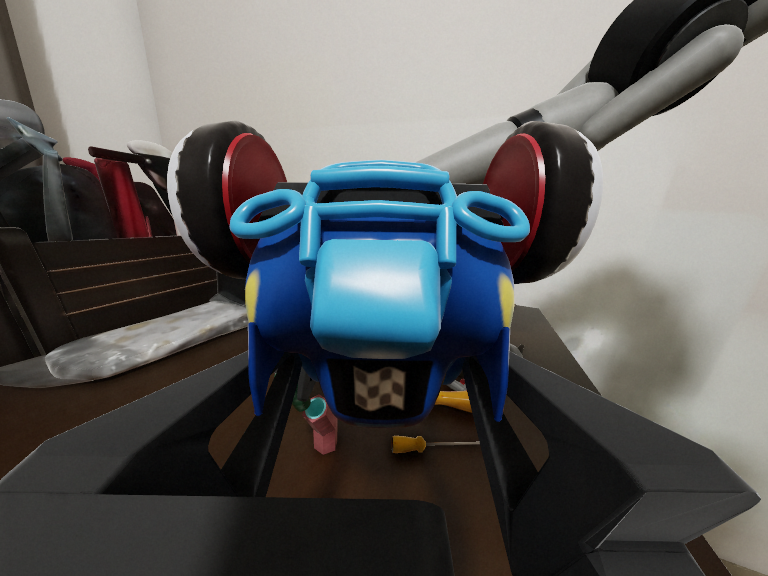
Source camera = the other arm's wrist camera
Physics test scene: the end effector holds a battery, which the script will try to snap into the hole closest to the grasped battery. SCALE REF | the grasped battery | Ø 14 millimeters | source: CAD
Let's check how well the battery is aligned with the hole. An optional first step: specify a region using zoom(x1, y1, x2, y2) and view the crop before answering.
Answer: zoom(250, 360, 350, 460)
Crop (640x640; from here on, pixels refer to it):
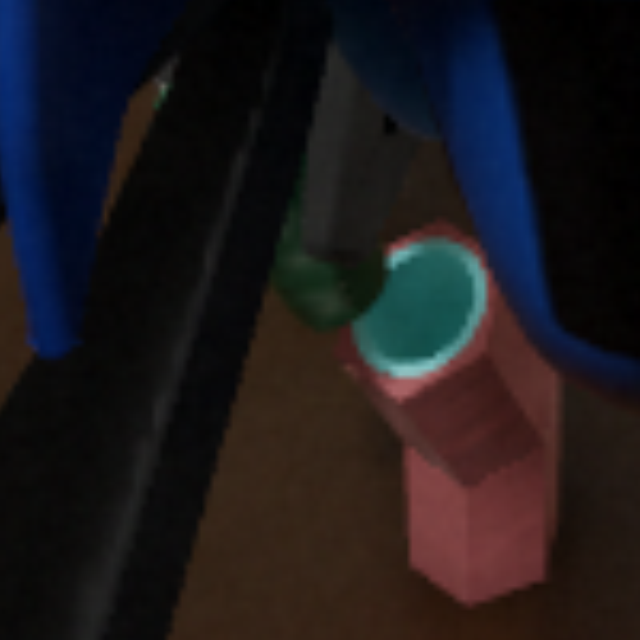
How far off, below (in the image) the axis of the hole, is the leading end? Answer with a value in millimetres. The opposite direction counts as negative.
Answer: 6
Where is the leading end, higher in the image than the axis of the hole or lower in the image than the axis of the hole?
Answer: Lower
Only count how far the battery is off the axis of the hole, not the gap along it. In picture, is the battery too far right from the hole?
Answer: No
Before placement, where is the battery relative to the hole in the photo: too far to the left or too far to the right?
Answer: It's too far to the left.
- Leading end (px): x=339, y=279
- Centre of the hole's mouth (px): x=420, y=305
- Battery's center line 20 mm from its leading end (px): x=293, y=213
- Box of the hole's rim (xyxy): [365, 250, 474, 363]
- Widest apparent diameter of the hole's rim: 124 px
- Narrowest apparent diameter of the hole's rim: 96 px
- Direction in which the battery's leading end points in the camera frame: [0.08, 0.75, 0.66]
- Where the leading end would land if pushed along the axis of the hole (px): x=391, y=350
